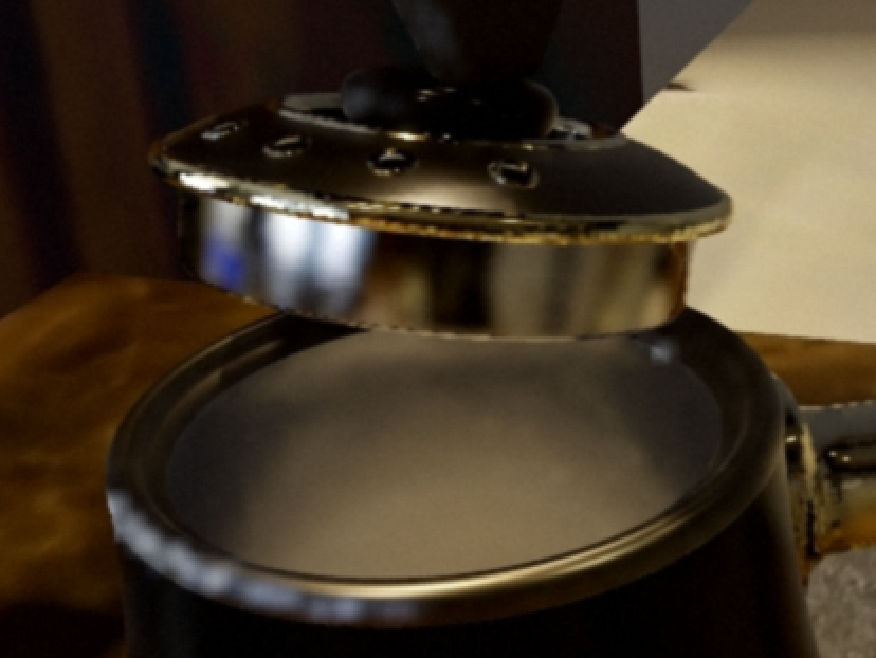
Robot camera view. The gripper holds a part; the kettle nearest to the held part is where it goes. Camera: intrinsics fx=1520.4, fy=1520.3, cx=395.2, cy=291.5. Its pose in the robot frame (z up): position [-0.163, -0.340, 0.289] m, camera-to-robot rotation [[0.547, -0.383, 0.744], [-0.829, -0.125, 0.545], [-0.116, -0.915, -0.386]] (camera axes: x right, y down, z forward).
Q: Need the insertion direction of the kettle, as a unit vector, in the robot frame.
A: [0.00, 0.00, -1.00]
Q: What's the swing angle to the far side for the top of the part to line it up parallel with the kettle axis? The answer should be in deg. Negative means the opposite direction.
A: -10
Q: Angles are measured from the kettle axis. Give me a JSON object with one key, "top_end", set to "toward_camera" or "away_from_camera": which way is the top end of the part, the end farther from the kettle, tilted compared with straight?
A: {"top_end": "away_from_camera"}
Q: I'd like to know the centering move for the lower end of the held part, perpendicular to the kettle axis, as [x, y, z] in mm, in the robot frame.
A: [-8.4, -4.5, 0.0]
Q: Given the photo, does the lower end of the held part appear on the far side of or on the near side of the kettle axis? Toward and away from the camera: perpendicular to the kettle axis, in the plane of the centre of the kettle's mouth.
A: far side
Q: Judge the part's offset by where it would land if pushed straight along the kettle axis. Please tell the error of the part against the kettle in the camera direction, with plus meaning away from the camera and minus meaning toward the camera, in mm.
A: +9.5 mm
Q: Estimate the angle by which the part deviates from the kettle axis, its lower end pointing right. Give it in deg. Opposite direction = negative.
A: -12
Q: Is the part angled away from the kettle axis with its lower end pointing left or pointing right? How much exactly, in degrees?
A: 12° left
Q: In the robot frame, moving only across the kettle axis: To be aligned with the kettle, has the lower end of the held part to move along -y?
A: yes
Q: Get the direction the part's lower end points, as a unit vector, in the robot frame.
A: [-0.26, 0.07, -0.96]
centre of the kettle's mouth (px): (437, 400)
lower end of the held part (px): (431, 276)
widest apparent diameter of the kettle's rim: 622 px
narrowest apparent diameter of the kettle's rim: 289 px
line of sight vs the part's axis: 78°
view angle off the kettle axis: 63°
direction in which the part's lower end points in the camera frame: [-0.09, 0.97, 0.21]
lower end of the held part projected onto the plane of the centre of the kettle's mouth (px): (442, 369)
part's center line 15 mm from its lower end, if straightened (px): (419, 174)
